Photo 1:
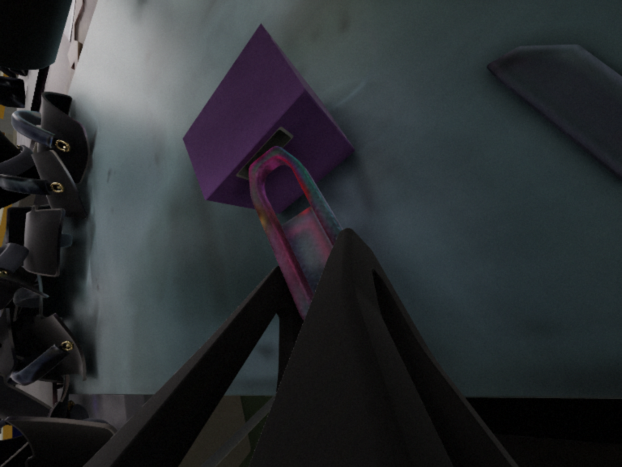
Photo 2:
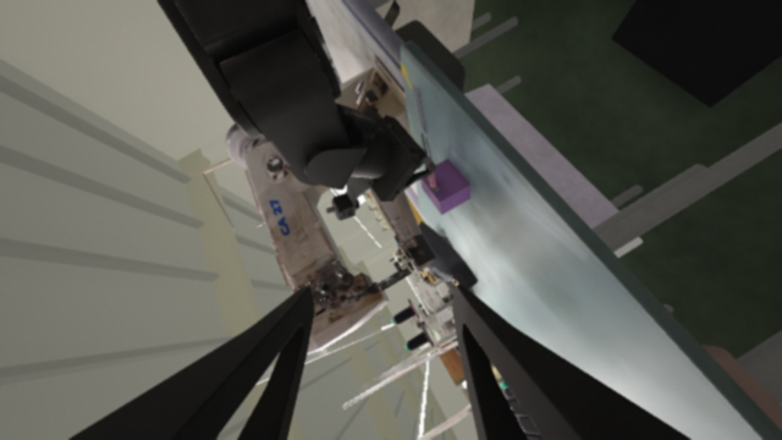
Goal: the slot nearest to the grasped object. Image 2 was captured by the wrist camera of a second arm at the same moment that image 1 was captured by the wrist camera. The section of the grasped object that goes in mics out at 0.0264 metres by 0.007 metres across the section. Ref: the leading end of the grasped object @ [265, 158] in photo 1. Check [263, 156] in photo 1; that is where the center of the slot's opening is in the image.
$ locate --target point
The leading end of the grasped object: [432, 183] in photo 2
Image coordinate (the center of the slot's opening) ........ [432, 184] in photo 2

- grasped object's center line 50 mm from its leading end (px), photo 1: [316, 258]
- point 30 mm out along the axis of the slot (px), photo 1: [291, 212]
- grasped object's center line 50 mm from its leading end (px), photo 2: [428, 163]
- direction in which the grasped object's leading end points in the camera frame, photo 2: [0.25, 0.46, 0.85]
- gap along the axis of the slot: 1 mm
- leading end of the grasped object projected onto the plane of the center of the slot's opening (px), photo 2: [432, 184]
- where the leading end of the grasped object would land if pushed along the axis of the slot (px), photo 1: [264, 156]
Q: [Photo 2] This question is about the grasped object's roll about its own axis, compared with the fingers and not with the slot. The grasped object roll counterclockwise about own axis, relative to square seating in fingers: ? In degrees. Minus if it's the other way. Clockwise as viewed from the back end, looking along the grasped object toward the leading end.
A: -13.9
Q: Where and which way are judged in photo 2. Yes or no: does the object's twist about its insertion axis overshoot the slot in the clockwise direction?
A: Yes
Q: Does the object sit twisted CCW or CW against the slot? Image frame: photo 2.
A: It sits twisted 10.9° CW.
